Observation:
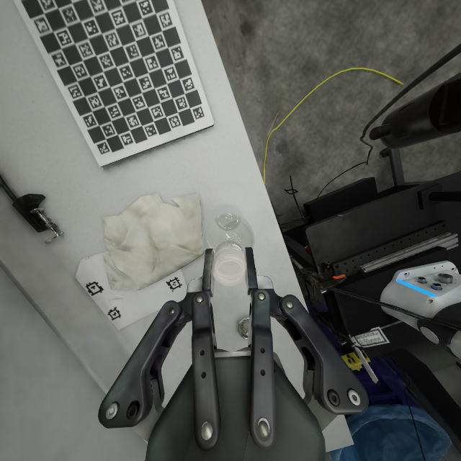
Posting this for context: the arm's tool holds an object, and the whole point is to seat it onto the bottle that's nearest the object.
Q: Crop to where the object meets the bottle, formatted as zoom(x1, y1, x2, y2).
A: zoom(190, 200, 290, 300)
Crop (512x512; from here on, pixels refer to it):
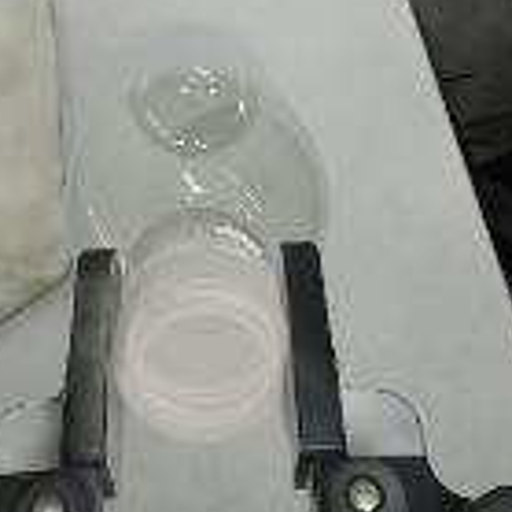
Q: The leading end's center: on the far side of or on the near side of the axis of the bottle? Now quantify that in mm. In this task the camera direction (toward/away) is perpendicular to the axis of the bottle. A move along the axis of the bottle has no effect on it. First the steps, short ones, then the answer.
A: Leading end at (201, 310), bottle at (198, 284)
Gap along the axis ≈ 12.5 mm
Pushed straight on, it lands at (200, 284)
Its miss has a component of 0.9 px to the far side
Scale that way ≈ 4.63 px/mm
Offset = 0.9 / 4.63 = 0.2 mm
=> Far side, 0.2 mm
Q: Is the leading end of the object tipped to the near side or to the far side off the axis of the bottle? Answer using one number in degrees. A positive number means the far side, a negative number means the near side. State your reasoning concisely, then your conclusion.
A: Leading end at (201, 310)
10 mm back along its center line: (202, 340)
If it were straight, that would be at (201, 334)
The difference has a component of 5.8 px to the far side
At about 5.29 px/mm, that's 5.8 / 5.29 = 1.1 mm
Its rear end leans asin(1.1 / 10) = 6° that way, so its leading end points to the near side
=> -6
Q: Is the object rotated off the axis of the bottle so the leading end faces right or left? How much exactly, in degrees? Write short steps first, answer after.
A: Leading end at (201, 310)
10 mm back along its center line: (202, 340)
If it were straight, that would be at (201, 334)
The difference has a component of 0.3 px right
At about 5.69 px/mm, that's 0.3 / 5.69 = 0.1 mm
Its rear end leans asin(0.1 / 10) = 1° that way, so its leading end points left
=> Left, 1 deg
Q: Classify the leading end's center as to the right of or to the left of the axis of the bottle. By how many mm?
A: Right, 0.4 mm
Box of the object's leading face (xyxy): [119, 235, 283, 381]
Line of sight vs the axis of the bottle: 22 deg
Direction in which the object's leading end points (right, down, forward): [-0.02, -0.33, 0.94]
